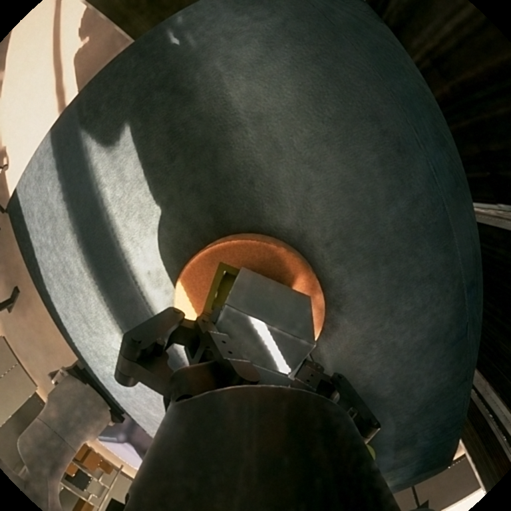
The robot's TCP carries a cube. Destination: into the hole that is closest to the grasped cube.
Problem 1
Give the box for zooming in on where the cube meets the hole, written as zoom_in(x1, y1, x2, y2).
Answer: zoom_in(150, 180, 400, 430)
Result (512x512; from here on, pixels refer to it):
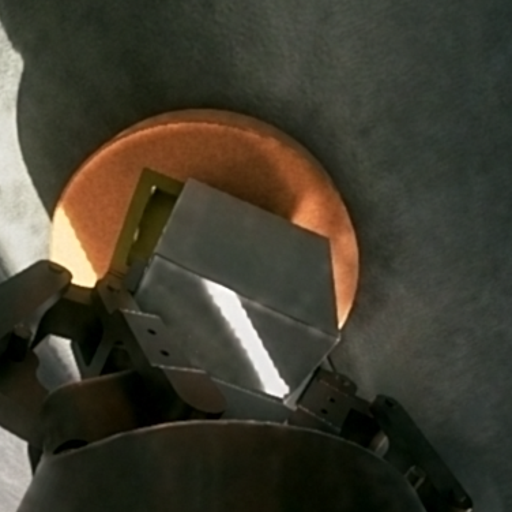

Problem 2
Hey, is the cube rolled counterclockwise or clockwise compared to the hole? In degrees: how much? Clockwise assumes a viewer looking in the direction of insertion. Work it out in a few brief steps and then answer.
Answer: Across its leading end, its midline runs from [161, 240] to [294, 296]
Matched to the hole, that would run from [160, 242] to [296, 294]
So it's rolled about 2° clockwise
Final answer: clockwise, 2°

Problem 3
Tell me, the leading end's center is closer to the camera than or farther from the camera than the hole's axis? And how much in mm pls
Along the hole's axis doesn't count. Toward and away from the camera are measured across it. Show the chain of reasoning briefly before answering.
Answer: Leading end at [229, 269], hole at [198, 278]
Gap along the axis ≈ 8.7 mm
Pushed straight in, it lands at [230, 261]
Its miss has a component of 23.5 px closer to the camera
Scale that way ≈ 1.76 px/mm
Offset = 23.5 / 1.76 = 13.4 mm
Final answer: closer, 13.4 mm

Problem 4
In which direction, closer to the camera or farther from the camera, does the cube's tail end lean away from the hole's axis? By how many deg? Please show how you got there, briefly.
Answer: If it were straight, the cube would be seen about 29° from end-on
It's seen about 31° from end-on
Its tail end leans 31 - 29 = 2° farther from the camera, so its leading end points closer to the camera
Final answer: farther, 2°

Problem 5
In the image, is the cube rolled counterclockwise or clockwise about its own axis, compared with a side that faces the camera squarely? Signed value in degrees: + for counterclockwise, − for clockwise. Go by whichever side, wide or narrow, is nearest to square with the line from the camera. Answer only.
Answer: -17

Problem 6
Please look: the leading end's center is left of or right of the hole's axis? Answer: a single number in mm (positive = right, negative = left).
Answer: 13.8

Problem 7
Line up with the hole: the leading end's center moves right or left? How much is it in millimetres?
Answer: left, 13.8 mm

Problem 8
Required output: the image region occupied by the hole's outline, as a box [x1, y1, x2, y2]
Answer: [110, 185, 297, 354]

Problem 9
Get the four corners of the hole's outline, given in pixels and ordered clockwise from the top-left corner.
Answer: [152, 185], [297, 243], [237, 354], [110, 305]

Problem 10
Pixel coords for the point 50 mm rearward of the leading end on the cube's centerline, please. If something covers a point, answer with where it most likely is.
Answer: [218, 336]

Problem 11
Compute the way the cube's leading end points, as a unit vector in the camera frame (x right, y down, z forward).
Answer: [0.10, -0.28, 0.95]

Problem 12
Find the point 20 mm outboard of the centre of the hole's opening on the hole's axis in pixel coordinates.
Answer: [192, 299]
